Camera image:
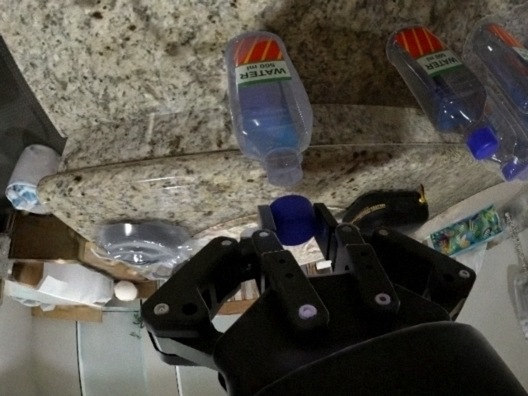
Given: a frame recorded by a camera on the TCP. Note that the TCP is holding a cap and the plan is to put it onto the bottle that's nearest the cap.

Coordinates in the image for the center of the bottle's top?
[285, 177]

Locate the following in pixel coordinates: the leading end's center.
[289, 212]

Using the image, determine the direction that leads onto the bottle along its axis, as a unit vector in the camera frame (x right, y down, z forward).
[-0.15, -0.88, 0.46]

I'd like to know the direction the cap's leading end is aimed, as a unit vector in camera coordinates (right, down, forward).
[-0.08, -0.66, 0.75]

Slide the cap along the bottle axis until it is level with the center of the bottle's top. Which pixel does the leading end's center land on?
[282, 176]

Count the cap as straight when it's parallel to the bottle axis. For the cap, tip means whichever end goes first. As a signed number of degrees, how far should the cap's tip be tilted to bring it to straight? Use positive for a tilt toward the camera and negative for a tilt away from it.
+21°

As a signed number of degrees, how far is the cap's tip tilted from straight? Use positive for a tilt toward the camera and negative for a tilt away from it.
-21°
